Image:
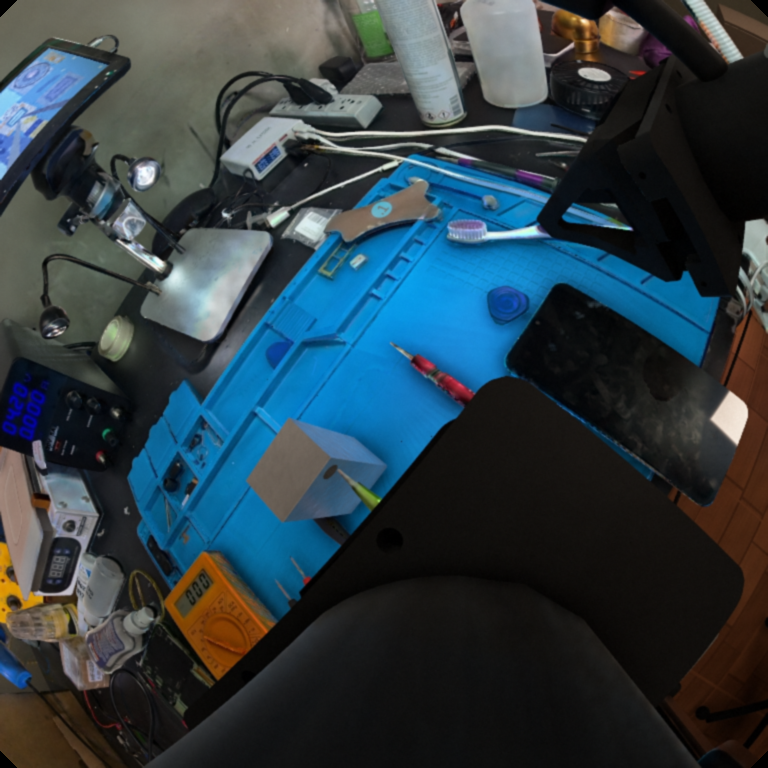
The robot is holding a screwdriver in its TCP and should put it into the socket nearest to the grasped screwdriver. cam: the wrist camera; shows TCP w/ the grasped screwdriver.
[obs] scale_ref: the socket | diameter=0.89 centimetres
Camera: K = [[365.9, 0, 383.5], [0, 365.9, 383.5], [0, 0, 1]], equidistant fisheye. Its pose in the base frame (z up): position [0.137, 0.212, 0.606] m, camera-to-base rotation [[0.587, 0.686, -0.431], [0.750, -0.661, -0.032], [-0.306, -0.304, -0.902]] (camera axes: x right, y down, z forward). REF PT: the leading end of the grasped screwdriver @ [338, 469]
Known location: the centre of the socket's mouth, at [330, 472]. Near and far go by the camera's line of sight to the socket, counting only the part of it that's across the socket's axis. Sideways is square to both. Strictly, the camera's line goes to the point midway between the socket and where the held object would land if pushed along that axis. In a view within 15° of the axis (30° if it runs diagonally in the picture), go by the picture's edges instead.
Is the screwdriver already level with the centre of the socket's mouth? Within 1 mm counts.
No
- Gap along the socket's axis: 3 mm
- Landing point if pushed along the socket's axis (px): [333, 465]
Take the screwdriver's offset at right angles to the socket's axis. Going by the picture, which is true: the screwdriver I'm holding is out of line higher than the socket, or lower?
higher
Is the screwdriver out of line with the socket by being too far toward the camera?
Yes
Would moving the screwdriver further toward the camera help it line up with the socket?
No
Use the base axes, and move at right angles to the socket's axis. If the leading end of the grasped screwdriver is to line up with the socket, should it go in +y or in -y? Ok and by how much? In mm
-y, 4 mm
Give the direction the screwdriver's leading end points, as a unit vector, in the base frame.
[-0.98, -0.19, 0.01]
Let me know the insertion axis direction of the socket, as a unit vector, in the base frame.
[-0.98, -0.21, 0.00]
